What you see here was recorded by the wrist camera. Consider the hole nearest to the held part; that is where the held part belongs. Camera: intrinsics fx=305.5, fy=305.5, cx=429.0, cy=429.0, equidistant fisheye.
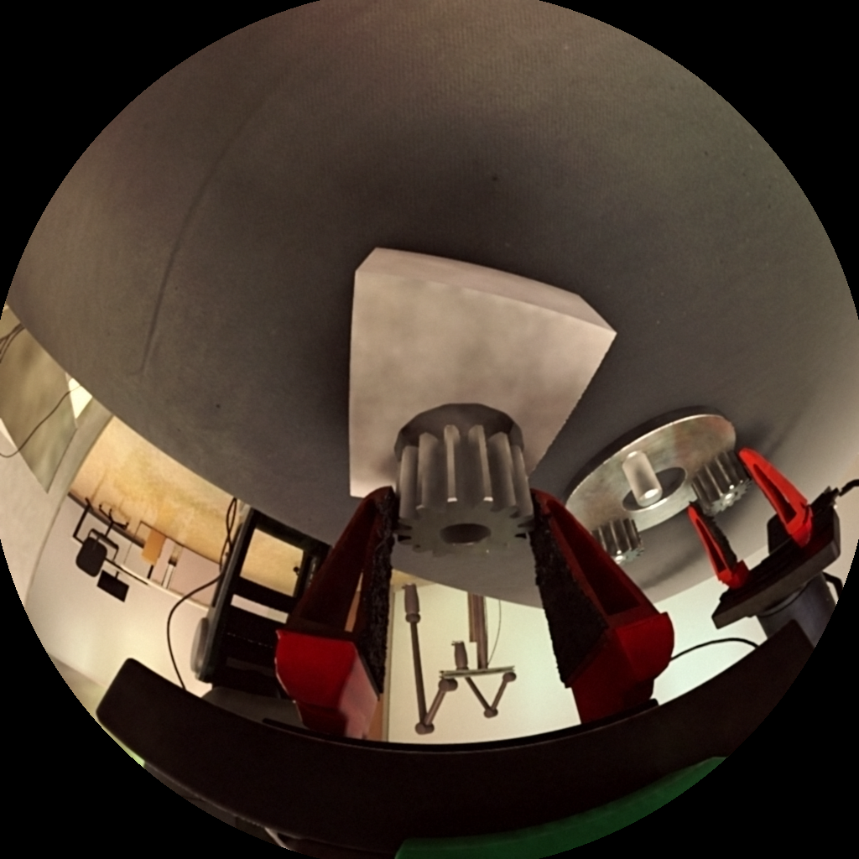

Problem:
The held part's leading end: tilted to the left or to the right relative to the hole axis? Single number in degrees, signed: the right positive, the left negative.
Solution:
0

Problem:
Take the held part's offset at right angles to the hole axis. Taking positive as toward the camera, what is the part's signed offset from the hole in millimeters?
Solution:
-5 mm

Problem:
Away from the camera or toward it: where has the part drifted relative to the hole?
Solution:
Away from it

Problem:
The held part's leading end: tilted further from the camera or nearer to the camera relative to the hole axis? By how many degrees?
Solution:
nearer, 1°

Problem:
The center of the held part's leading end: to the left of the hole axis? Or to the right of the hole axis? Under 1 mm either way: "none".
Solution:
none
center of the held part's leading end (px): (460, 467)
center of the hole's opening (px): (459, 452)
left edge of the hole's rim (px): (395, 457)
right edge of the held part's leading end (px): (522, 462)
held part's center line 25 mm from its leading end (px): (464, 534)
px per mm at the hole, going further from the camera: 1.9
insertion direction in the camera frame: [0.01, -0.71, 0.71]
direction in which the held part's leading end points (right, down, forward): [0.02, -0.72, 0.69]
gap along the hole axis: 3 mm
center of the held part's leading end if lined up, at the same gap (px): (460, 458)
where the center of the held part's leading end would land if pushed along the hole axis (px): (460, 461)
